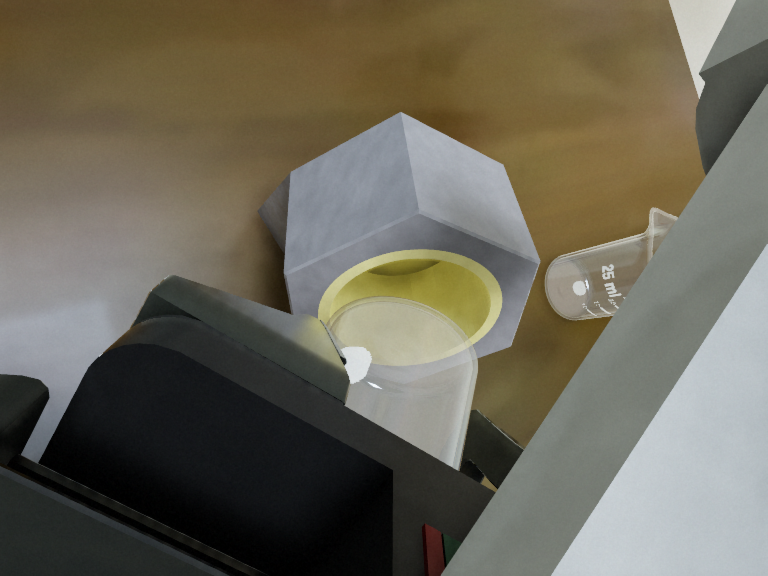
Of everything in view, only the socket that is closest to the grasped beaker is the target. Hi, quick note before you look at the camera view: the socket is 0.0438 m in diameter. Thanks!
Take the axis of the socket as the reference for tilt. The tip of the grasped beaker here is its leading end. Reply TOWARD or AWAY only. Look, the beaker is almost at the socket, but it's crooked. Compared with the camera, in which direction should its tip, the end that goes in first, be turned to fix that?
TOWARD

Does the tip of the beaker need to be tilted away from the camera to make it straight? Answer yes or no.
no

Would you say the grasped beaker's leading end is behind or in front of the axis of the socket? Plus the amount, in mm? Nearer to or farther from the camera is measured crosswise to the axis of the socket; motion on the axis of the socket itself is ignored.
3 mm behind

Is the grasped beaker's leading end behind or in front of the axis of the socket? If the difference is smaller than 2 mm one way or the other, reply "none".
Behind

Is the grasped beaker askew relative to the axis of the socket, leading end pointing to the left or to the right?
Right

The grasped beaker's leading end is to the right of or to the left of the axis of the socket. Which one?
Left

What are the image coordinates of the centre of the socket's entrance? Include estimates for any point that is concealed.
(410, 315)

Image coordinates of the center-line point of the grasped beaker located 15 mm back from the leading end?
(387, 390)

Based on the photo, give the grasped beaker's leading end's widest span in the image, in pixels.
146

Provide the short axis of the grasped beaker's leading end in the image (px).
90

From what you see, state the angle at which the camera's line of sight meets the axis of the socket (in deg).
52

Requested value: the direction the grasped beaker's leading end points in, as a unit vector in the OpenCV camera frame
[0.27, -0.68, 0.68]

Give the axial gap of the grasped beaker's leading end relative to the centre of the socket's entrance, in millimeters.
7

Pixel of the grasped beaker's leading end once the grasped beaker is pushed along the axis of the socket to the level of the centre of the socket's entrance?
(400, 322)

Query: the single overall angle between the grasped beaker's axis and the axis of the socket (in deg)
21
